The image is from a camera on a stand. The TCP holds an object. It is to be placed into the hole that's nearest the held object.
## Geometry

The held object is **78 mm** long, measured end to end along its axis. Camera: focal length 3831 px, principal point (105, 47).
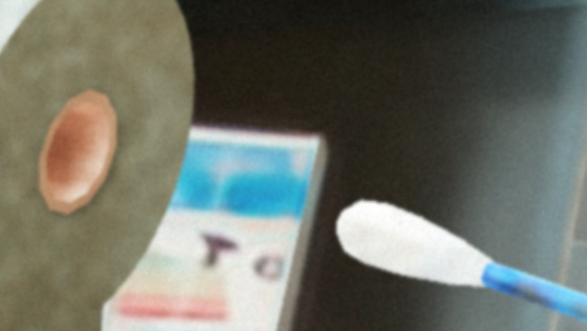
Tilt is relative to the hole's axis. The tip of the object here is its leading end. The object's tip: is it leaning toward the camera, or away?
away
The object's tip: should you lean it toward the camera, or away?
toward
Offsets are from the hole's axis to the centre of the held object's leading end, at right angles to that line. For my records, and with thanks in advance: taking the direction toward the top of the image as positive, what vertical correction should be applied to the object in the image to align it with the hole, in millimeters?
-2 mm
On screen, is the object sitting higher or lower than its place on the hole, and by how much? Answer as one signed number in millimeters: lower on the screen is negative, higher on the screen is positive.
+2 mm
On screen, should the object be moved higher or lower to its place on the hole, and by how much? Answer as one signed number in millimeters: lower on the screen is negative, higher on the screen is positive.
-2 mm
